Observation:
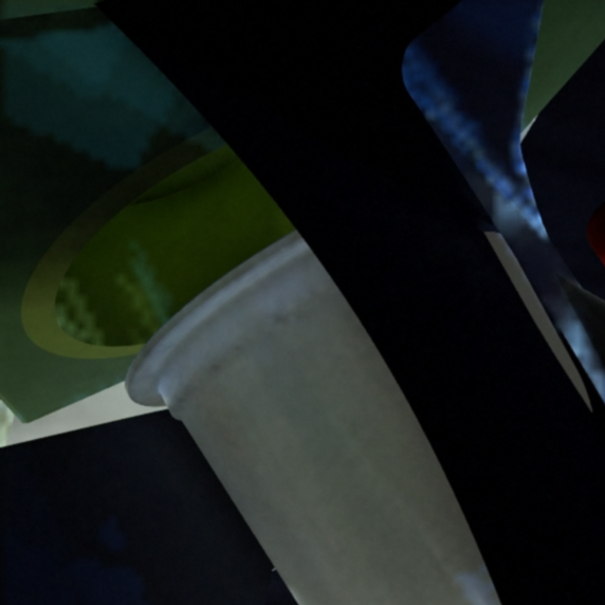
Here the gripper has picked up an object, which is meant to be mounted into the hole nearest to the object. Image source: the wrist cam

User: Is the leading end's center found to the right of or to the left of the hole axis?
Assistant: Right
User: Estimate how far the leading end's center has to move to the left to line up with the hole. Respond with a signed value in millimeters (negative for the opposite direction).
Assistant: +5.3
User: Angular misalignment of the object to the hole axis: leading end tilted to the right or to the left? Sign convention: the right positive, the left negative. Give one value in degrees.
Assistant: 0
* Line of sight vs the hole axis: 68°
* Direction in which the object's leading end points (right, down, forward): [-0.49, -0.85, 0.16]
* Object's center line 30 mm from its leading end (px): (453, 518)
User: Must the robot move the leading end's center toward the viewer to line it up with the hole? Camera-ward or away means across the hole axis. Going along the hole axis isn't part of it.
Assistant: No
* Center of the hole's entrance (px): (249, 249)
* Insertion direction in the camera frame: [-0.50, -0.85, 0.16]
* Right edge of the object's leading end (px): (501, 198)
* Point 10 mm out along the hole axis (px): (283, 309)
